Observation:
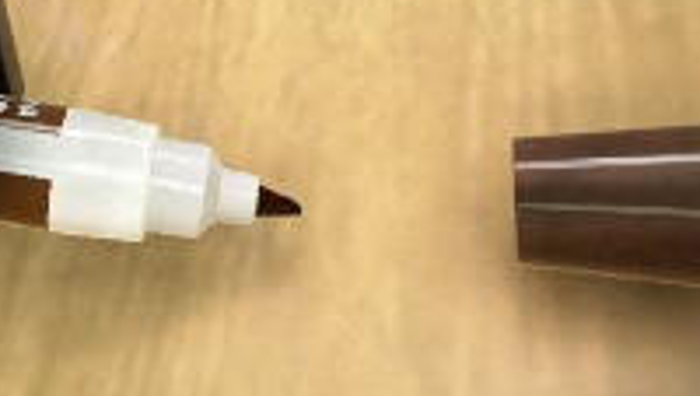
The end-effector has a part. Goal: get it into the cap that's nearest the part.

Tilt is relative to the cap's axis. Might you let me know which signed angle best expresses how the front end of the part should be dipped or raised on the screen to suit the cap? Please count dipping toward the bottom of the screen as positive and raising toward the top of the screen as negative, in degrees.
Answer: -7.8°

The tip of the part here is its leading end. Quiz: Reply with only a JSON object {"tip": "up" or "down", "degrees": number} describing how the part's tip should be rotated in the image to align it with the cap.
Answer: {"tip": "up", "degrees": 7.8}

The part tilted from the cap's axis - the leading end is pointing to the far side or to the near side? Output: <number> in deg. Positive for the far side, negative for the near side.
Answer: 17.5

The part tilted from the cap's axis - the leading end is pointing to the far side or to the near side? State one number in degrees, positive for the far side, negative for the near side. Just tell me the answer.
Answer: 17.5
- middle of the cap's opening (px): [515, 200]
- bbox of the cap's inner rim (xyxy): [512, 144, 517, 258]
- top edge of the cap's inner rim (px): [512, 143]
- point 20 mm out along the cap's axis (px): [348, 196]
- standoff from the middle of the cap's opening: 26.4 mm
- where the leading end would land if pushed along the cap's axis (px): [515, 215]
